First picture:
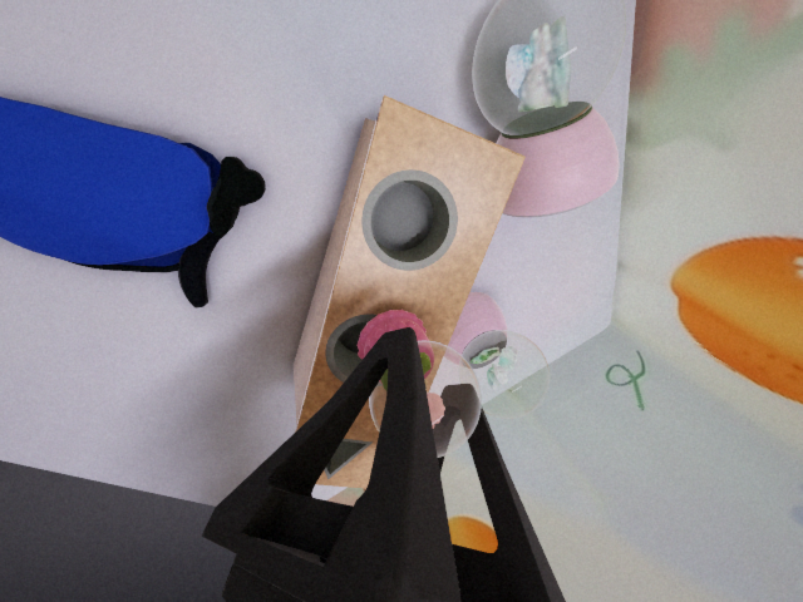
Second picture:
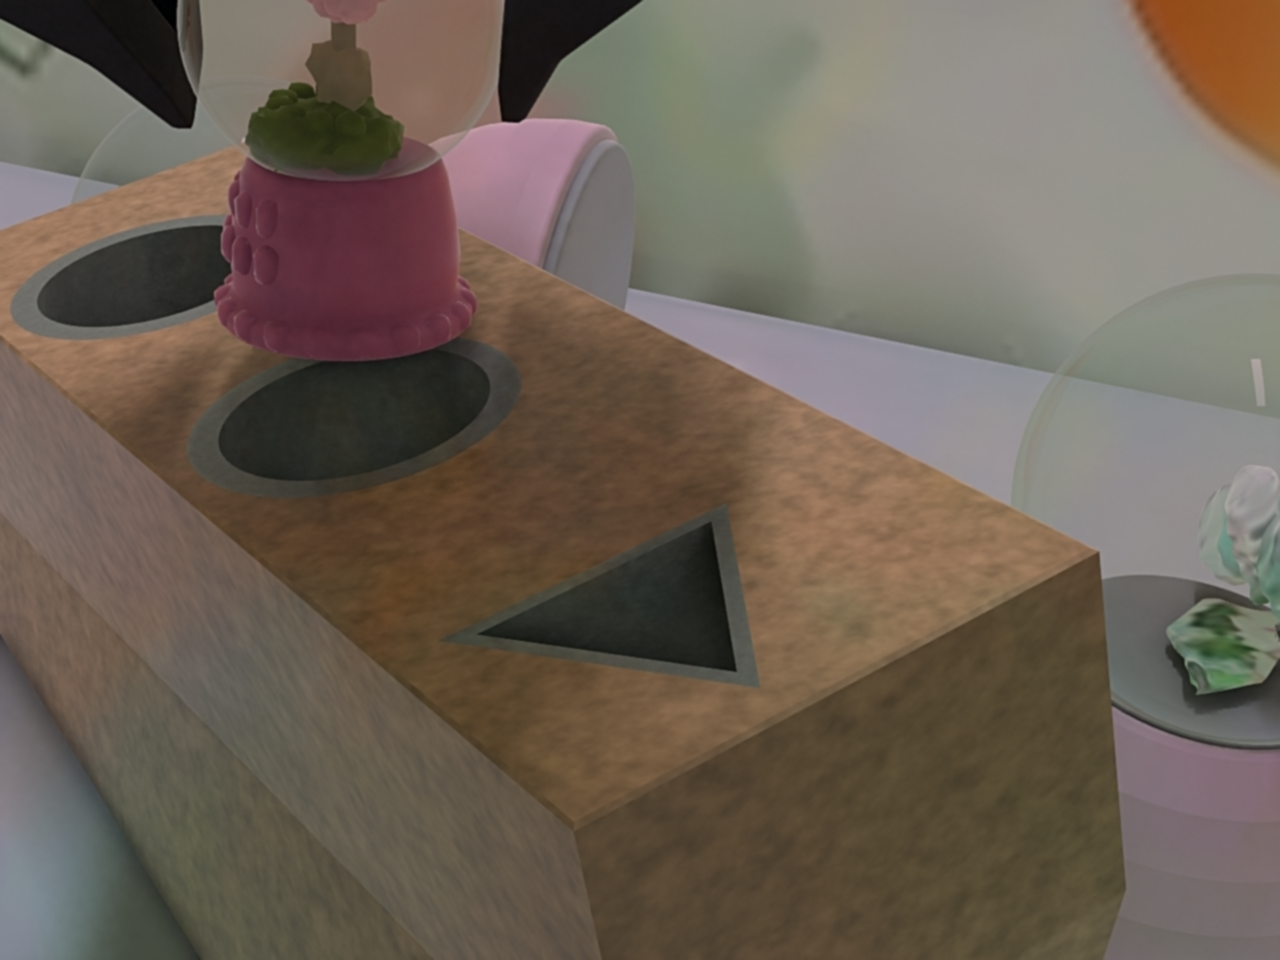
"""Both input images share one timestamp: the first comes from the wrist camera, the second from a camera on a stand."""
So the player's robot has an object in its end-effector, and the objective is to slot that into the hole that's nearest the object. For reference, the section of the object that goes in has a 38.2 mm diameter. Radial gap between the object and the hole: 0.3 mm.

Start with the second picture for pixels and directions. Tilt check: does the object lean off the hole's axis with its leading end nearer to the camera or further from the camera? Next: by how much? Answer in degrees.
nearer, 3°
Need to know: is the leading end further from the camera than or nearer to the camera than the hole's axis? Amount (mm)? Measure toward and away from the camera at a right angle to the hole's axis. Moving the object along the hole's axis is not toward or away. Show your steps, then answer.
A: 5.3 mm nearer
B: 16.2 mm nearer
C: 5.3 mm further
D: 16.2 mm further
The second picture: leading end at (346, 318), hole at (354, 411)
The first picture: leading end at (391, 339), hole at (369, 353)
Let g be the gap along the axis, d the offset away from the second picture's camera, and s the offset to the right in the second picture
s ≈ 2.0 mm
In the second picture it looks 13.4 mm out along the axis: 0.9 g + 0.43 d = 13.4
In the first picture it looks -5.6 mm out along the axis: 0.51 g - 0.64 d + 0.57 s = -5.6
Solving: g = 7.1 mm, d = 16.2 mm
Answer: D
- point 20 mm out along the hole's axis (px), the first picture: (371, 373)
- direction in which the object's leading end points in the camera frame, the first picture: [-0.34, -0.43, 0.84]
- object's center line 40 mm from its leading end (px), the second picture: (343, 45)
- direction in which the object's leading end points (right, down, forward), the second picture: [-0.04, 0.91, 0.41]
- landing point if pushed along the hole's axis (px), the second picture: (356, 361)
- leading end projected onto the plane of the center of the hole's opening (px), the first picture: (389, 333)
